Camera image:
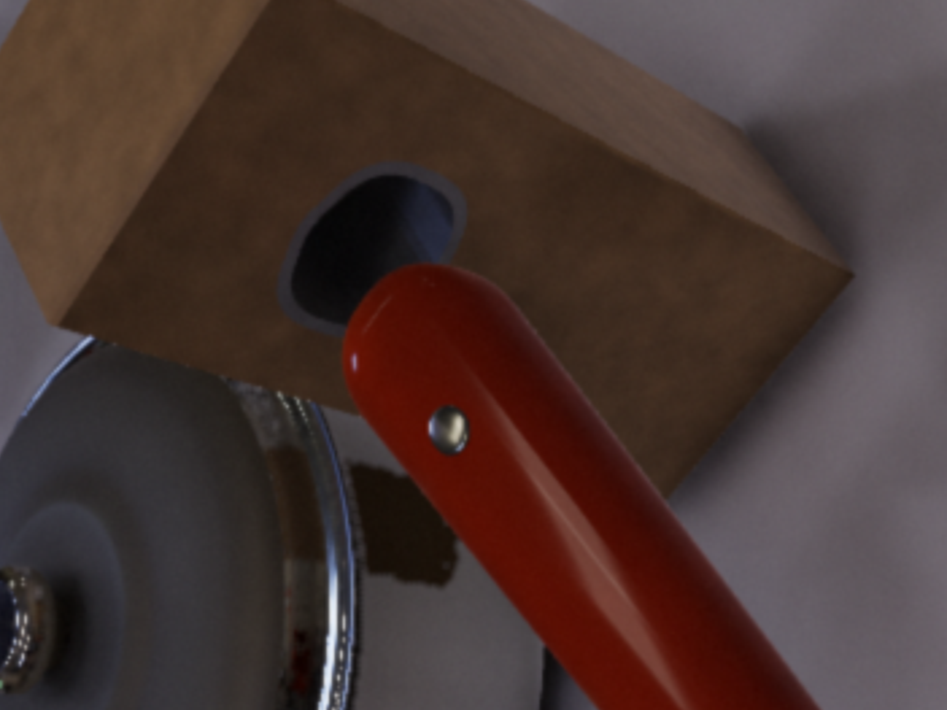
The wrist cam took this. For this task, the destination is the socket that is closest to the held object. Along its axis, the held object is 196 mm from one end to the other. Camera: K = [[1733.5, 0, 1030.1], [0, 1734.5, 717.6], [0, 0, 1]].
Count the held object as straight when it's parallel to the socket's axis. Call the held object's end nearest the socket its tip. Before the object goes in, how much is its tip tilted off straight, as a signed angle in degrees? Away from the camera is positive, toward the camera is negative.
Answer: -16°

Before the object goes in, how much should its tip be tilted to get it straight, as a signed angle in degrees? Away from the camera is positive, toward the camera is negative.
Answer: +16°

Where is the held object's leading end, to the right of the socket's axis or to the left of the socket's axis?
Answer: left

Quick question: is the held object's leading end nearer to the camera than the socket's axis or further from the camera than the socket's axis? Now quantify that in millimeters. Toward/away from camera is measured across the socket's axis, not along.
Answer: nearer, 8.2 mm

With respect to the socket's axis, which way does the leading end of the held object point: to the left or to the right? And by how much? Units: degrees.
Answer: left, 7°

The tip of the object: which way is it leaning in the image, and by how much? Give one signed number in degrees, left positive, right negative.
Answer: 7°

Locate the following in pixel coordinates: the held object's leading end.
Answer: [383, 290]

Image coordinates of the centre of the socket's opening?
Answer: [373, 252]

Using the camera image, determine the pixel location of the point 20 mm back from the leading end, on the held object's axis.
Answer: [505, 444]

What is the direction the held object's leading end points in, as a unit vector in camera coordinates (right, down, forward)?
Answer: [-0.63, -0.77, 0.13]

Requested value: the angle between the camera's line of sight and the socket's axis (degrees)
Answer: 42°

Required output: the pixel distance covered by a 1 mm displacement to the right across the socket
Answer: 9.8

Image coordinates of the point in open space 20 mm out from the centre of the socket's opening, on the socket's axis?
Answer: [448, 377]

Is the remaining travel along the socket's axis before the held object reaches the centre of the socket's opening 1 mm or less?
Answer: no

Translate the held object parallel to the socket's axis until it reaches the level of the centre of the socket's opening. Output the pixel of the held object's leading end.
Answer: [329, 200]
